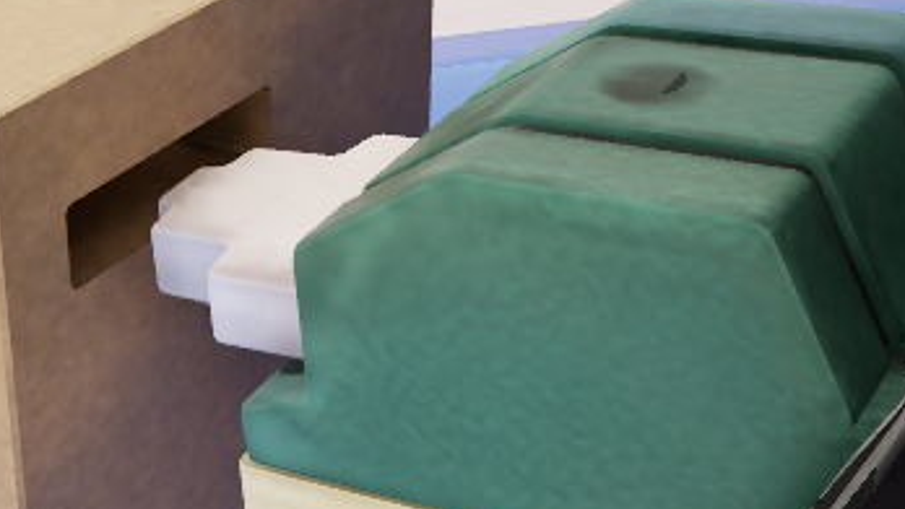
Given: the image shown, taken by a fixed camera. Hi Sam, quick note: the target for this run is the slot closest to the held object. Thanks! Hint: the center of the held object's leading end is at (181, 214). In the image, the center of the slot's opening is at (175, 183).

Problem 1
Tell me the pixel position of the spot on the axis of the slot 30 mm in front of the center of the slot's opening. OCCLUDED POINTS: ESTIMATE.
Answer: (444, 252)
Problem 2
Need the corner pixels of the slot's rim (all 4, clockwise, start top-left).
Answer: (64, 207), (270, 82), (271, 162), (71, 293)
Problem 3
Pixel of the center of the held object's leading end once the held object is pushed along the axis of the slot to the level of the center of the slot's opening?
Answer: (171, 211)
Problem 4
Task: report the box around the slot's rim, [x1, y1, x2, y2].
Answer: [64, 82, 271, 293]
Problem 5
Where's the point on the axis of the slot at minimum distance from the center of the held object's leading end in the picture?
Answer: (185, 185)
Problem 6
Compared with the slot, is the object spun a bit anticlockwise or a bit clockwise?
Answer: anticlockwise
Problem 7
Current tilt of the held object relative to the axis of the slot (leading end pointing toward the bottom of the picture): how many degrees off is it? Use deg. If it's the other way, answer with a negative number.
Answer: 5
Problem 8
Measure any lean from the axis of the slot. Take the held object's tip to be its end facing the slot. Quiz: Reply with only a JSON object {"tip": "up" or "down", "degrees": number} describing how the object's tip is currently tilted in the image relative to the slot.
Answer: {"tip": "down", "degrees": 5}
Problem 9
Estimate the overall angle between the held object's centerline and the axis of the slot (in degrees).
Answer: 5
